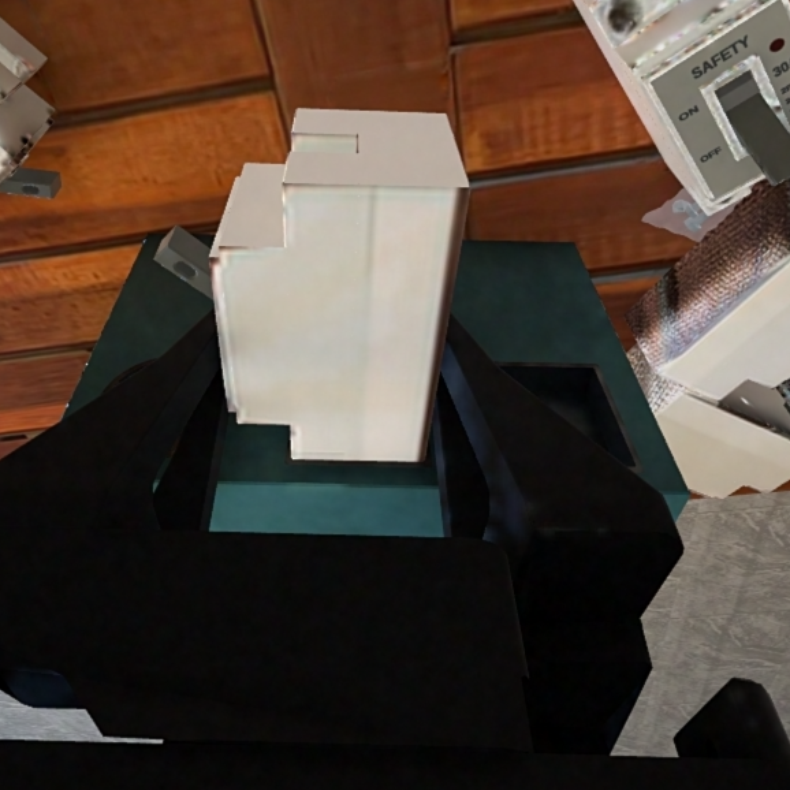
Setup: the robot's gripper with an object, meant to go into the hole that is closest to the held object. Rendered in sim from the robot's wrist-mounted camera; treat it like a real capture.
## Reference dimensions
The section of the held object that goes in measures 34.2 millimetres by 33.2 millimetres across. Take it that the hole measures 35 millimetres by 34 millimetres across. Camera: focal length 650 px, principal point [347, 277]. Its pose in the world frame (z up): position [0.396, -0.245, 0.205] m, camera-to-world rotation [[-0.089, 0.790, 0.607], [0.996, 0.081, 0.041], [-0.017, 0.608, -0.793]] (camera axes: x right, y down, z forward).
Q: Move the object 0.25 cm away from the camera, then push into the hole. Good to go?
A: Yes. It's already straight, so go ahead.

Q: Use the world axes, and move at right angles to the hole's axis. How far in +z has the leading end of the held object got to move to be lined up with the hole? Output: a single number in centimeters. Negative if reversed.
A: -0.25

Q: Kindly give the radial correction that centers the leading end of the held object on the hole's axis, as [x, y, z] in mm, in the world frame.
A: [0.0, 0.2, -2.5]

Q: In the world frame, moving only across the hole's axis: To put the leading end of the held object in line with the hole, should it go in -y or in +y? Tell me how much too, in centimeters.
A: 0.02 cm +y

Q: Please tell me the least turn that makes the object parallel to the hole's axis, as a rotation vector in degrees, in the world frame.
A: [0, -1, 1]

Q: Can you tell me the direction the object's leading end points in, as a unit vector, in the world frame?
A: [1.00, 0.07, -0.02]

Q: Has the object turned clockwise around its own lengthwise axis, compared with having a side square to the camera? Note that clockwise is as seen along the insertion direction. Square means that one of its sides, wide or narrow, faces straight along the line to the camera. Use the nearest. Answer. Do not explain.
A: no
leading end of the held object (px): [357, 410]
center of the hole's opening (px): [358, 407]
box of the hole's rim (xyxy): [292, 361, 425, 462]
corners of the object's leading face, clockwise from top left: [301, 362], [415, 365], [423, 465], [291, 461]
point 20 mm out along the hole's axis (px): [360, 355]
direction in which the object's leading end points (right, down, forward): [-0.02, 0.78, 0.63]
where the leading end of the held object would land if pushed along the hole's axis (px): [357, 414]
